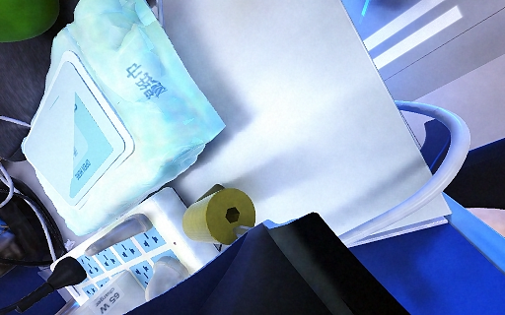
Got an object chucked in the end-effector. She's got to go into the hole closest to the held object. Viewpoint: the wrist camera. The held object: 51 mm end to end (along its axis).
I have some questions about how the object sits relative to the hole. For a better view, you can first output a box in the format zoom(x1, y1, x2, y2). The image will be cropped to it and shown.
zoom(180, 180, 280, 280)
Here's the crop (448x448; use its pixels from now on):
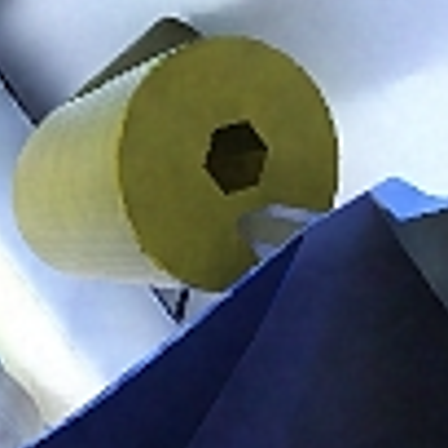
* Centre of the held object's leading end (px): (246,226)
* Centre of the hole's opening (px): (236,157)
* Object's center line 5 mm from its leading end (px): (267,231)
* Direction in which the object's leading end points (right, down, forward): [-0.53, 0.20, 0.82]
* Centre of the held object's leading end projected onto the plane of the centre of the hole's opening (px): (235,226)
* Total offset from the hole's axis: 7.6 mm
